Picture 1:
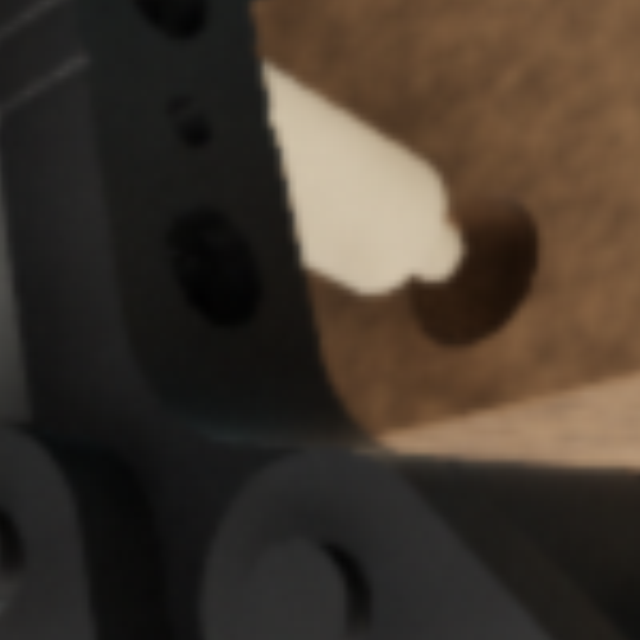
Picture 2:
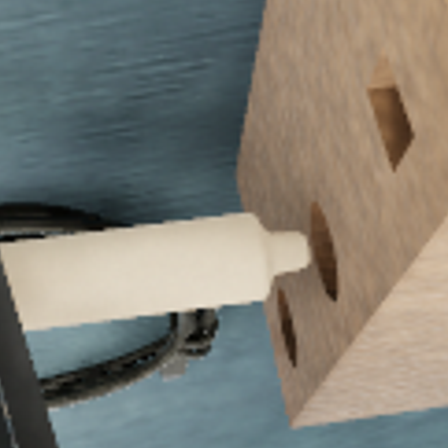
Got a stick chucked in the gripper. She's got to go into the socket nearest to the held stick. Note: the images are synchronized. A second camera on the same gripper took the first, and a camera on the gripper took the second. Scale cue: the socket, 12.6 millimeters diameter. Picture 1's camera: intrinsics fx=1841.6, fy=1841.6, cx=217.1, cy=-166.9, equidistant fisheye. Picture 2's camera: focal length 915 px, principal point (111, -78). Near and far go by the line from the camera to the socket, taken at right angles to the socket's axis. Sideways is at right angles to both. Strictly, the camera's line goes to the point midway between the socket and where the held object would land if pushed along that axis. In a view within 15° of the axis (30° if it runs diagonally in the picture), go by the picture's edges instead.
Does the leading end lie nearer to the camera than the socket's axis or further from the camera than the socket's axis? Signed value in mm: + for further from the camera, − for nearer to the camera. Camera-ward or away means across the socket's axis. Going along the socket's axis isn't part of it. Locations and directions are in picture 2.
1.6
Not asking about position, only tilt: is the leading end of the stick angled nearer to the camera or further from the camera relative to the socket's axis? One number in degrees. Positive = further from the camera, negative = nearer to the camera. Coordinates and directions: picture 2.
1
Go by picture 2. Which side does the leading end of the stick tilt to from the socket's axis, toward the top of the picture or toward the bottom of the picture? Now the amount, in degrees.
Down, 1°
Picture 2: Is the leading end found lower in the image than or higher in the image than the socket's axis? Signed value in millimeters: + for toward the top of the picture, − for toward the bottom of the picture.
0.4
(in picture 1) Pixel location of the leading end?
(444, 257)
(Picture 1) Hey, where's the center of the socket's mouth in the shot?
(473, 269)
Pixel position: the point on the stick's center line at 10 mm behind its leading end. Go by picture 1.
(359, 209)
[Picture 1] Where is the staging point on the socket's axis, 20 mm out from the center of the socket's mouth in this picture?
(295, 172)
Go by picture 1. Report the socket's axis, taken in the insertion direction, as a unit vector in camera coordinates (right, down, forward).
[0.71, 0.49, 0.51]
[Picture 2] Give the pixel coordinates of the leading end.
(306, 249)
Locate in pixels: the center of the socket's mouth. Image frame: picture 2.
(323, 249)
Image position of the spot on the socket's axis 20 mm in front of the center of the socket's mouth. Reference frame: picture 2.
(171, 271)
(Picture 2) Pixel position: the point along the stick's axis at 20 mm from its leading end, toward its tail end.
(156, 268)
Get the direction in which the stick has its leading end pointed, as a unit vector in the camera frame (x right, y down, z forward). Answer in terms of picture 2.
[0.99, -0.11, 0.04]
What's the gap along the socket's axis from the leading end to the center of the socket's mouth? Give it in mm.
1.8 mm
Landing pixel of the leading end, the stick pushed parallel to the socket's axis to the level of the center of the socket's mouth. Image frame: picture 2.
(320, 247)
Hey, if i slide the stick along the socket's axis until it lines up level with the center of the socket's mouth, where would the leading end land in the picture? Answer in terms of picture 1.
(459, 265)
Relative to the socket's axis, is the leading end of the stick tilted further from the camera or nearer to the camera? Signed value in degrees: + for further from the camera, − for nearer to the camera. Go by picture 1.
0
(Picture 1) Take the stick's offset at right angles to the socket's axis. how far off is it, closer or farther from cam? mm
farther, 1.7 mm
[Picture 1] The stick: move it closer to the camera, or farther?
Closer
